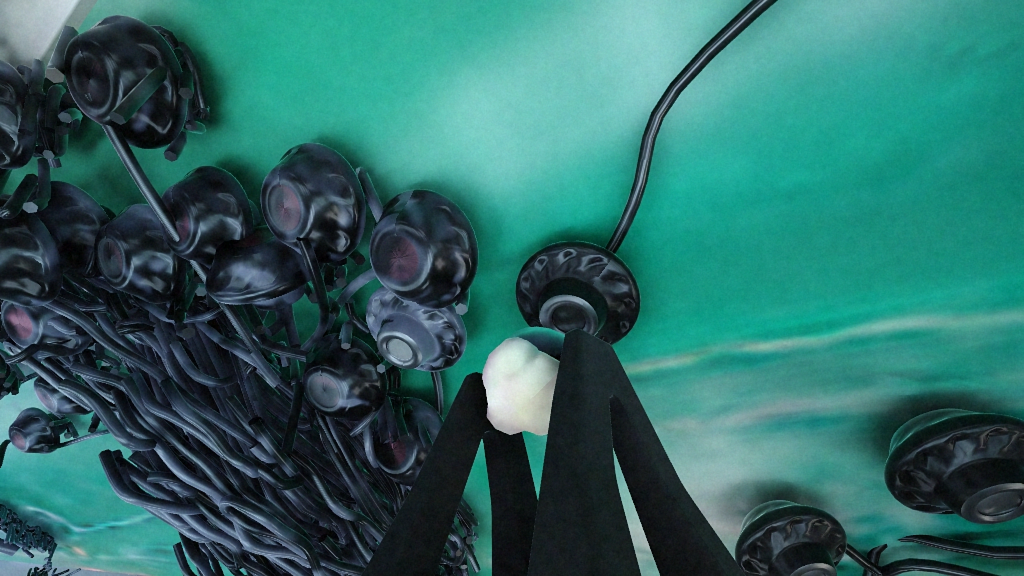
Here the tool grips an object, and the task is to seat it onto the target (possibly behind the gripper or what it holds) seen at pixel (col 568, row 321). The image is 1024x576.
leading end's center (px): [546, 366]
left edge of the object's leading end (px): [503, 346]
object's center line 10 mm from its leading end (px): [532, 392]
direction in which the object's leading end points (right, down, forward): [0.40, -0.48, 0.78]
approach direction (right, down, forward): [0.30, -0.51, 0.81]
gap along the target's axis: 22.9 mm
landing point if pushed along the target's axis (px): [564, 317]
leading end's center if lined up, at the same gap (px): [550, 371]

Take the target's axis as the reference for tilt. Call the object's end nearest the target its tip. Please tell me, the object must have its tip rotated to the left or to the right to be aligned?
To the left.

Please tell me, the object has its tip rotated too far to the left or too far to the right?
Too far to the right.

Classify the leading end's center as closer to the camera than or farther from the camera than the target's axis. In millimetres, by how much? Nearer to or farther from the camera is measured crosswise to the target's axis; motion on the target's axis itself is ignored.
0.9 mm closer

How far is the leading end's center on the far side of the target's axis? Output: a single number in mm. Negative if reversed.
-0.9

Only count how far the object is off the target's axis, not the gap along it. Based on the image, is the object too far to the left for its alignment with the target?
Yes

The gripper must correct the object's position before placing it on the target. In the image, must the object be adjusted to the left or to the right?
To the right
